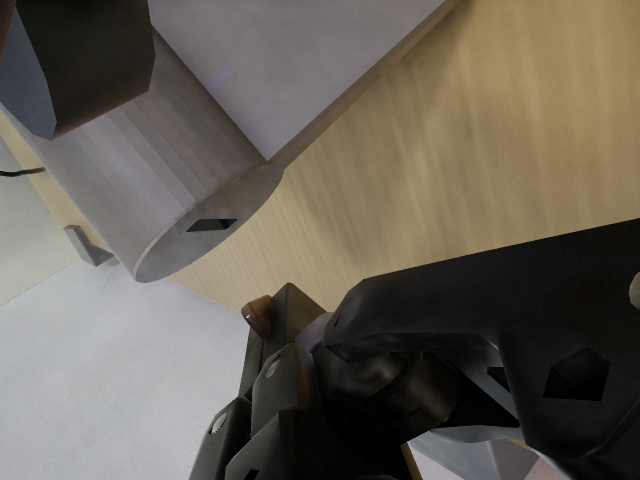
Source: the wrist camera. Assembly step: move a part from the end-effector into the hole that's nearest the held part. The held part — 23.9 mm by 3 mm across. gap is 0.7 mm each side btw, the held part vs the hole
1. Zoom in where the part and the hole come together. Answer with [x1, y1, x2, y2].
[140, 190, 310, 360]
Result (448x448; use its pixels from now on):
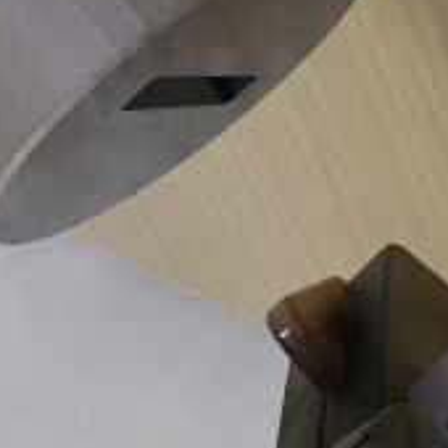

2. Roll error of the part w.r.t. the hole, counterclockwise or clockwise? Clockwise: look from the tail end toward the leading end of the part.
Clockwise
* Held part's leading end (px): (301, 291)
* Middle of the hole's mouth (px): (194, 91)
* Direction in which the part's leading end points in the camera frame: [-0.65, -0.75, 0.09]
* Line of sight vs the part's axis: 85°

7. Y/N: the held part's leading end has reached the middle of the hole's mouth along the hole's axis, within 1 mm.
No
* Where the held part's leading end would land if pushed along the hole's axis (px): (161, 120)
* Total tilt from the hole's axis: 1°
